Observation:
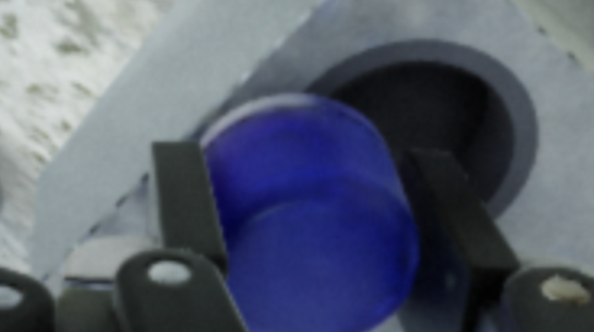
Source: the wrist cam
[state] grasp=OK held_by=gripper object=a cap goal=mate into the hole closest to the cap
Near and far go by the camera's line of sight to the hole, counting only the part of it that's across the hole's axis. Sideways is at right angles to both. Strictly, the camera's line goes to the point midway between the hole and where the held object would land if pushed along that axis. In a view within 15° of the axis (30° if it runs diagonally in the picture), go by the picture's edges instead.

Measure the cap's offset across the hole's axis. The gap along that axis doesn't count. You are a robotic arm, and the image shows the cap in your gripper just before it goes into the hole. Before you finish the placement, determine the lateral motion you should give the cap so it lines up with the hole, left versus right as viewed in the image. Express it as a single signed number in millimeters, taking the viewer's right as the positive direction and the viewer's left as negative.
+17.2 mm
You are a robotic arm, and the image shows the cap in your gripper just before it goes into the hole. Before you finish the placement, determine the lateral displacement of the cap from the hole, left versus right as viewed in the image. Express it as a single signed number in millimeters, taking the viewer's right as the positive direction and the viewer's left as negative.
-17.2 mm
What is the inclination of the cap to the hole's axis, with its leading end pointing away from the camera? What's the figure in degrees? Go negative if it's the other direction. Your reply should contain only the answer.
1
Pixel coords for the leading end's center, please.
(286, 183)
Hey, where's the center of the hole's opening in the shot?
(403, 157)
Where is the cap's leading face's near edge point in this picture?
(254, 99)
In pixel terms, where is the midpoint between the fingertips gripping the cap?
(289, 207)
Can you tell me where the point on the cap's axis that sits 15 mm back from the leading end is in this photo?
(301, 240)
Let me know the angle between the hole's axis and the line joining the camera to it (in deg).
35
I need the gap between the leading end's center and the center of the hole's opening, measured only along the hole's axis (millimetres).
1.8
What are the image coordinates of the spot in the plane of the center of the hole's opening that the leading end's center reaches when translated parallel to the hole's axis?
(285, 177)
